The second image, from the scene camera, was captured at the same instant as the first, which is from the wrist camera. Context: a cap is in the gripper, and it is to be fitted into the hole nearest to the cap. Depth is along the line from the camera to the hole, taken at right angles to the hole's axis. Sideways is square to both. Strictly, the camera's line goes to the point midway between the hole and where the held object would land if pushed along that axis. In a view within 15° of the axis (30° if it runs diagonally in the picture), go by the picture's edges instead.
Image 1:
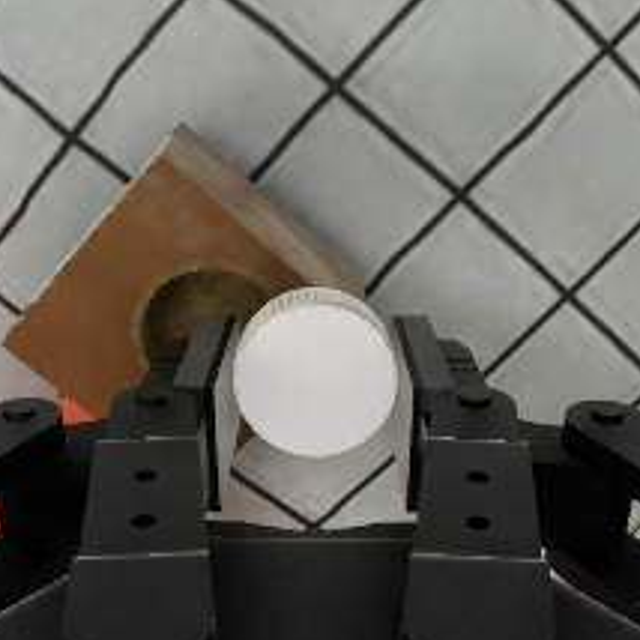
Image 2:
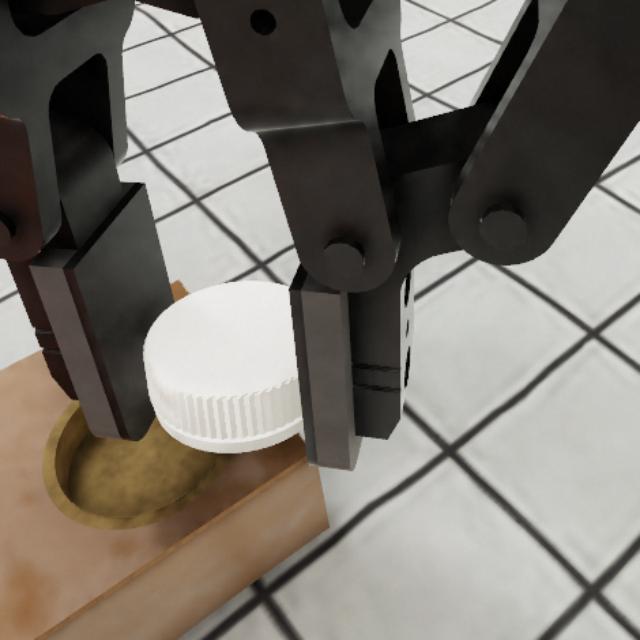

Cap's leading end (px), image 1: [315, 362]
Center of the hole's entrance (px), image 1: [213, 337]
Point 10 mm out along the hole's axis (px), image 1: [208, 361]
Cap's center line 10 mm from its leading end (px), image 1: [315, 378]
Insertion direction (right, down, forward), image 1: [0.00, -0.39, 0.92]
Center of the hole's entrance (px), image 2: [142, 435]
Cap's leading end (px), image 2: [243, 387]
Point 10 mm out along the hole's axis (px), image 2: [127, 403]
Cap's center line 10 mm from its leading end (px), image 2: [238, 339]
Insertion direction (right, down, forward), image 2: [0.06, 0.77, 0.63]
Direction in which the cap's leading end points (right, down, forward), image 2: [0.02, 0.89, 0.46]
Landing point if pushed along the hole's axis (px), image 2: [257, 437]
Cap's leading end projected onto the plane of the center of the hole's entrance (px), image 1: [315, 327]
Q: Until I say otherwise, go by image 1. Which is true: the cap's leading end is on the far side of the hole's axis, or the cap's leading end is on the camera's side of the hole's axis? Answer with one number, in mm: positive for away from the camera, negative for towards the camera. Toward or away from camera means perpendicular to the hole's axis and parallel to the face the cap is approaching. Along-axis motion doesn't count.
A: -5.6
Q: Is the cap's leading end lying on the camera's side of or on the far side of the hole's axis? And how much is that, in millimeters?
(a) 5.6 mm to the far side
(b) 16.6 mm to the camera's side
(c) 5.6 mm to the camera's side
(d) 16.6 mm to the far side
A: c
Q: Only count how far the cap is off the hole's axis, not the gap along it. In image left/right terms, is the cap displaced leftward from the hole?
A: No
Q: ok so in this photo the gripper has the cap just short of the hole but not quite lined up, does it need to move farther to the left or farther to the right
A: farther to the left
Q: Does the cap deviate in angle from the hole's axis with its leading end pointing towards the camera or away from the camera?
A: Away
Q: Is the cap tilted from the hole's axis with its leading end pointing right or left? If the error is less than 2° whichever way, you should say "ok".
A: ok
